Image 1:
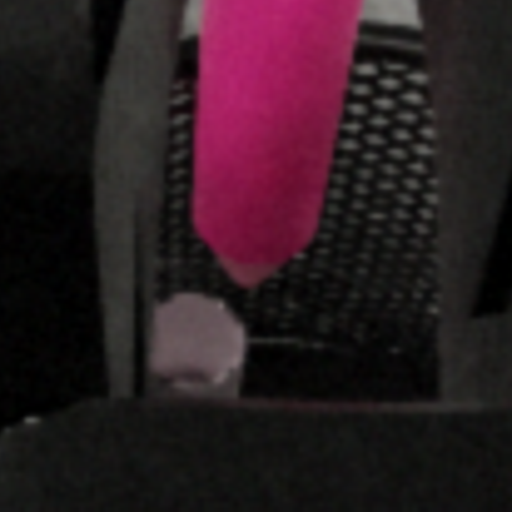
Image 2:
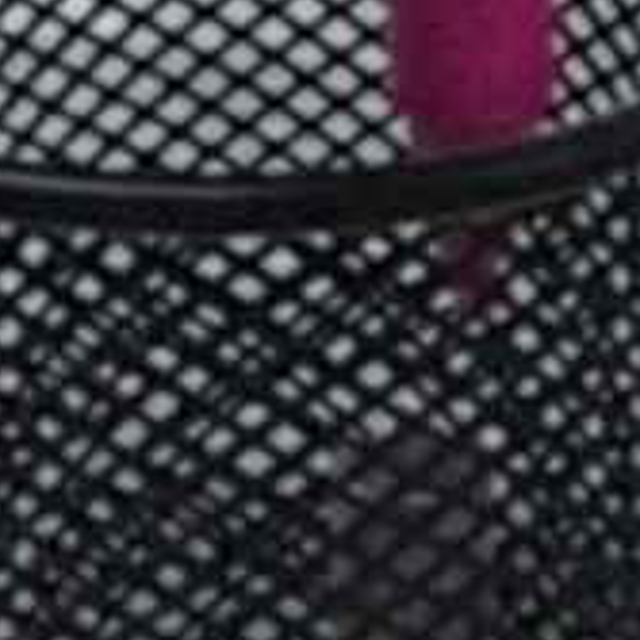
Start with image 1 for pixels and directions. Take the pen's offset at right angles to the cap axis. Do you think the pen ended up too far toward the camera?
No
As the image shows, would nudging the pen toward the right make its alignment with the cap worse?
Yes
